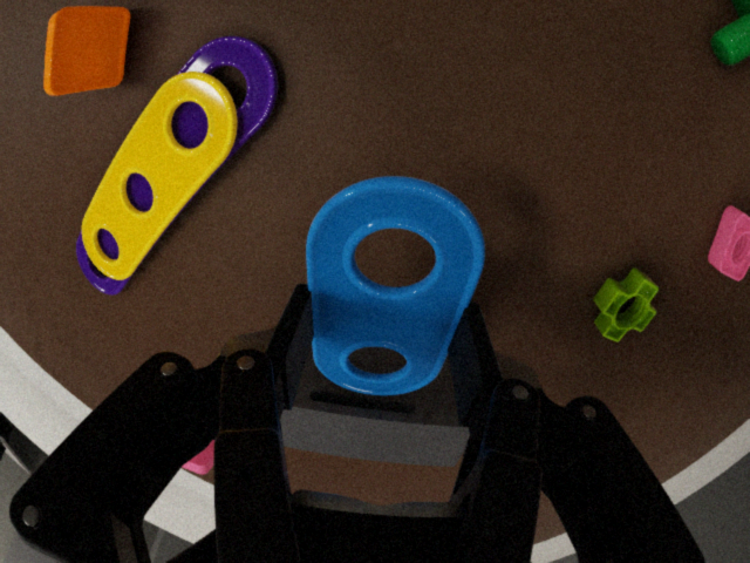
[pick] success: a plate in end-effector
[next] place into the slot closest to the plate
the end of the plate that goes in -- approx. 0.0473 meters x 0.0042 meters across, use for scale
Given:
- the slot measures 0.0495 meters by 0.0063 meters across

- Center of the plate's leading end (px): (372, 392)
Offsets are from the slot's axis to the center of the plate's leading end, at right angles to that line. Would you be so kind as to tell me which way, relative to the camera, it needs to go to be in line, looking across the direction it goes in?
Toward the camera
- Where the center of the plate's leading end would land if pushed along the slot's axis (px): (371, 398)
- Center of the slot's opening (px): (363, 402)
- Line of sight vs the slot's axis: 38°
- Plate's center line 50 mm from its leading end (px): (383, 323)
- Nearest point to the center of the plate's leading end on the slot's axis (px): (364, 396)
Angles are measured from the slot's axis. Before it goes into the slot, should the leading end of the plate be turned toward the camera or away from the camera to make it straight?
toward
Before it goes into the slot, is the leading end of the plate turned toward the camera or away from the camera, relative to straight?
away
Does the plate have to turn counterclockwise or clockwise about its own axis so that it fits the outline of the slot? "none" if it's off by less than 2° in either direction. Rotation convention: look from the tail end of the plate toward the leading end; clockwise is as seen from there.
none
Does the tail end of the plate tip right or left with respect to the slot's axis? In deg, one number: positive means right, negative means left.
0
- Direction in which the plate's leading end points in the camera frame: [-0.09, 0.73, 0.68]
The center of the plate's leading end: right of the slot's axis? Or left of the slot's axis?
Right
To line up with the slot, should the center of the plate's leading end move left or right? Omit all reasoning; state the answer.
Left
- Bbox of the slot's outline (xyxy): [309, 389, 415, 414]
